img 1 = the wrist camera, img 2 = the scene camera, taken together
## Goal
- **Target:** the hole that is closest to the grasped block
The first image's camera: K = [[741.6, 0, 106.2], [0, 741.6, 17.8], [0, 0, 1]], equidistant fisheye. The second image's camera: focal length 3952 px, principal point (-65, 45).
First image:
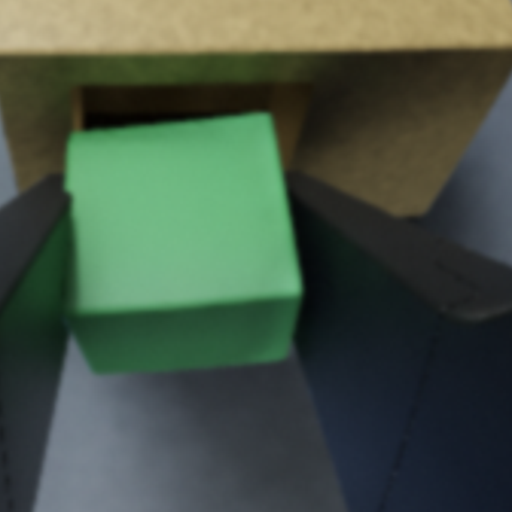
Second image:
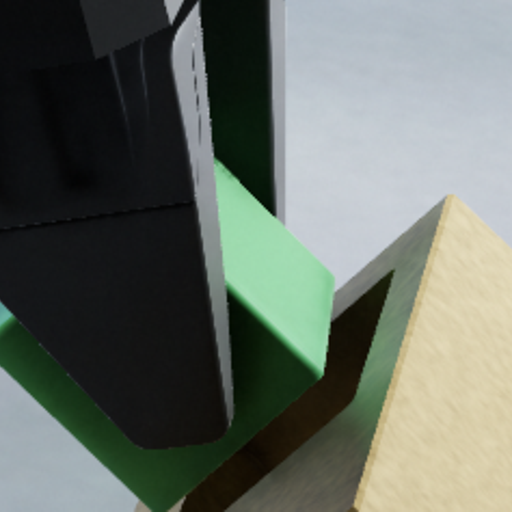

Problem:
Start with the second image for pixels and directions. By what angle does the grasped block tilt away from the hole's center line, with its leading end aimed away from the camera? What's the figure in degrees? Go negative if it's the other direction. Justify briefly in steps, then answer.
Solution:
If it were straight, the grasped block would be seen about 78° from end-on
It's seen about 77° from end-on
Its tail end leans 78 - 77 = 1° closer to the camera, so its leading end points farther from the camera
Final answer: 1
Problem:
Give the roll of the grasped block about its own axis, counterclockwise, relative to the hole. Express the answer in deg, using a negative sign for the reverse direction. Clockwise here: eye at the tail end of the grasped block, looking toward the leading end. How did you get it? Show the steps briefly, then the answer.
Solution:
Across its leading end, its midline runs from (178, 474) to (339, 333)
Matched to the hole, that would run from (180, 468) to (338, 339)
So it's rolled about 7° counterclockwise
Final answer: 7
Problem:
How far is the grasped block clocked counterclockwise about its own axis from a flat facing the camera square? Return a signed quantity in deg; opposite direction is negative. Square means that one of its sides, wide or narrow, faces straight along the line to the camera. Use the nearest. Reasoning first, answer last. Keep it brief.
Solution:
Across its leading end, its midline runs from (178, 474) to (339, 333)
Square to the camera, that would run from (179, 486) to (337, 323)
So it's rolled about 19° clockwise
Final answer: -19
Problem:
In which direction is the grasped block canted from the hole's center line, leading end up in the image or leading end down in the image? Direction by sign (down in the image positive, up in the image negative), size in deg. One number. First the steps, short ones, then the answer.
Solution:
Leading end at (258, 404)
10 mm back along its center line: (196, 344)
If it were straight, that would be at (194, 345)
The difference has a component of 1.4 px up in the image
At about 8.84 px/mm, that's 1.4 / 8.84 = 0.2 mm
Its tail end leans asin(0.2 / 10) = 1° that way, so its leading end points down in the image
Final answer: 1
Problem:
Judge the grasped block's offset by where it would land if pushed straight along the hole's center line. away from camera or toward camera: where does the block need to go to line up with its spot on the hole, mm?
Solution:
toward camera, 2.5 mm
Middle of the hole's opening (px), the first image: (187, 146)
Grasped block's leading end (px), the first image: (175, 163)
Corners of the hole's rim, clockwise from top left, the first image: (69, 84), (316, 81), (279, 192), (80, 196)
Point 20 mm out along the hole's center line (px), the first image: (195, 264)
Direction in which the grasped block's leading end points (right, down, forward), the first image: [-0.01, -0.71, 0.70]
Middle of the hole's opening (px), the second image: (279, 413)
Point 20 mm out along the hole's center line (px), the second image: (152, 293)
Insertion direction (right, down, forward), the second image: [0.72, 0.68, 0.09]
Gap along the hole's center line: 1.9 mm
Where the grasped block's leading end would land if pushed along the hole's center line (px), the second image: (270, 416)
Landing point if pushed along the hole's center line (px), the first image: (174, 153)
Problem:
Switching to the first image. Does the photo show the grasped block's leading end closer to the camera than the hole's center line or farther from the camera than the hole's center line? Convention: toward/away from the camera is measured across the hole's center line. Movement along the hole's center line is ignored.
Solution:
Farther
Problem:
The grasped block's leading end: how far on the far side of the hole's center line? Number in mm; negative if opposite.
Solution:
1.8
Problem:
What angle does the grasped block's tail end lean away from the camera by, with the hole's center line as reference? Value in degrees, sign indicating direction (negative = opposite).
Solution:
-1
